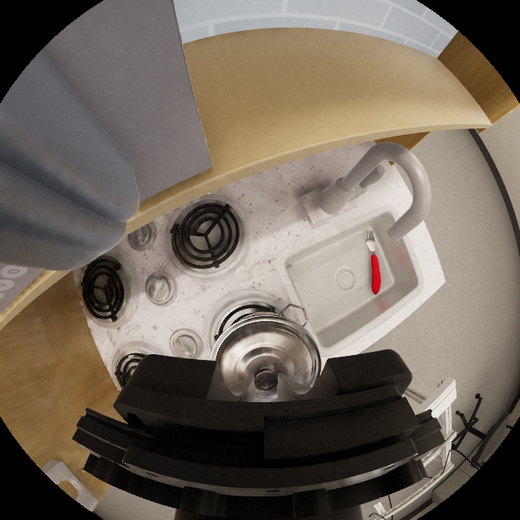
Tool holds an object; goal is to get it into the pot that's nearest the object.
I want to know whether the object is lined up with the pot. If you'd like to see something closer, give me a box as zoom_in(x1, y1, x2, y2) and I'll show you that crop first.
zoom_in(170, 260, 370, 460)
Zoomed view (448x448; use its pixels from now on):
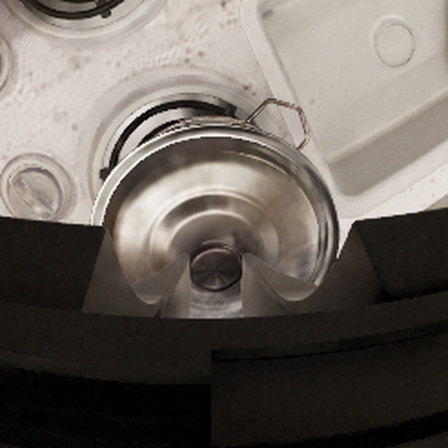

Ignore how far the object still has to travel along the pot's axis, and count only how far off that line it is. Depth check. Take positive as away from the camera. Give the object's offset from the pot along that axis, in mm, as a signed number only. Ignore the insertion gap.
-15.7

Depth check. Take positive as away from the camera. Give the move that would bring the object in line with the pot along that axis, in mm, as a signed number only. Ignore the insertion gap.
+15.7

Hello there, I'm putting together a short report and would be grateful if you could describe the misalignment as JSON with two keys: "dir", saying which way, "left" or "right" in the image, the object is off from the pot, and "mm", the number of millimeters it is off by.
{"dir": "left", "mm": 2.7}

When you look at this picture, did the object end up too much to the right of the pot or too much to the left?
left
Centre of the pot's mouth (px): [211, 201]
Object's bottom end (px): [215, 244]
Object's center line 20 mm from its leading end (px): [215, 268]
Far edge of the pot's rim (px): [228, 273]
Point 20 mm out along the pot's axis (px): [214, 213]
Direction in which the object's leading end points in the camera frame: [0.02, 0.12, 0.99]

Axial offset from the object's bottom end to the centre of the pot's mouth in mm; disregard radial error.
Hard to tell from this far: roughly 92 to 120 mm. A closer look would help.
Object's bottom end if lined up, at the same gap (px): [230, 278]
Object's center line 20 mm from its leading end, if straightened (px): [220, 267]
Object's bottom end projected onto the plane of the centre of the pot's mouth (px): [200, 177]
